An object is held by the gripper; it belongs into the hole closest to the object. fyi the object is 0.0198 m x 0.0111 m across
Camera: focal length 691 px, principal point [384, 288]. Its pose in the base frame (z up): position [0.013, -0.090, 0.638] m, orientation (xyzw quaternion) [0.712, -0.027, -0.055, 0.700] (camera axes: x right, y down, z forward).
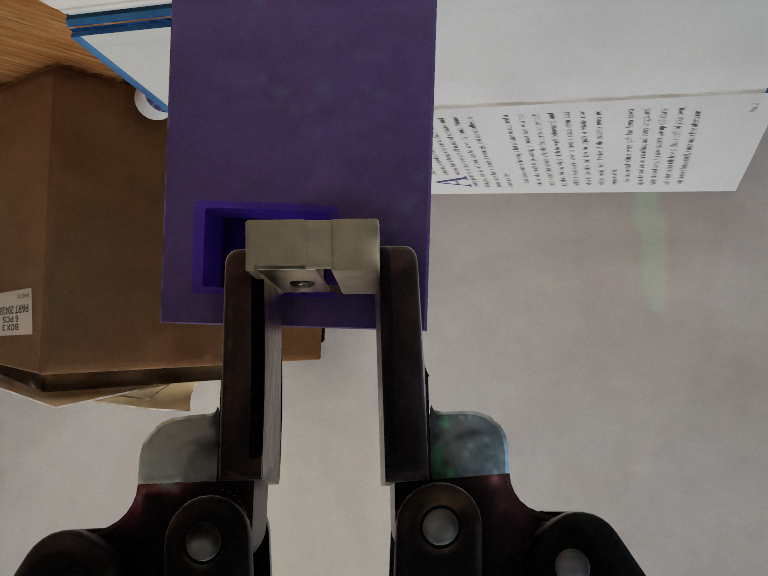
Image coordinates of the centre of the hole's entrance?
[265, 249]

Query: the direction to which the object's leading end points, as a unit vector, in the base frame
[-0.11, -0.99, -0.01]

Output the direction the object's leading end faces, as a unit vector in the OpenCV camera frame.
[0.00, 0.01, 1.00]

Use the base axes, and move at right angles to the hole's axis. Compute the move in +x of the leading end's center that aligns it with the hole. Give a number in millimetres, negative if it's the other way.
-13.2

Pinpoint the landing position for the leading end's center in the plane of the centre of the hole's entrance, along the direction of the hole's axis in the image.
[330, 267]

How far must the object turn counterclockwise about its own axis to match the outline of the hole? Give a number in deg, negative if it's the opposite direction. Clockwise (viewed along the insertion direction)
-2

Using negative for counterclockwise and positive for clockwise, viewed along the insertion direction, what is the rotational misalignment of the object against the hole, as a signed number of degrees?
-2°

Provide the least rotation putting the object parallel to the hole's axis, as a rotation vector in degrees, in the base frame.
[0, 0, -1]

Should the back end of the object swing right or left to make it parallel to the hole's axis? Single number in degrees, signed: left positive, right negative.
-1

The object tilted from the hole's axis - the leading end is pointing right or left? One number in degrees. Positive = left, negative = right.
-1

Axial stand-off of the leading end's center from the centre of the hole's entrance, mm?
Unclear from nearly end-on: roughly 0 to 15 mm. A look from the side would help.

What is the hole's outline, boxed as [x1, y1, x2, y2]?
[202, 207, 328, 291]

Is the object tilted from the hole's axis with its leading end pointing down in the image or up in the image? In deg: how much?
0°

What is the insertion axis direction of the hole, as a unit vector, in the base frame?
[-0.13, -0.99, 0.00]

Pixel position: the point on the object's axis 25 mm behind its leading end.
[314, 258]

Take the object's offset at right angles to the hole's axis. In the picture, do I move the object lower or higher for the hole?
Move it higher in the picture.

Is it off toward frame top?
No

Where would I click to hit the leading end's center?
[327, 265]
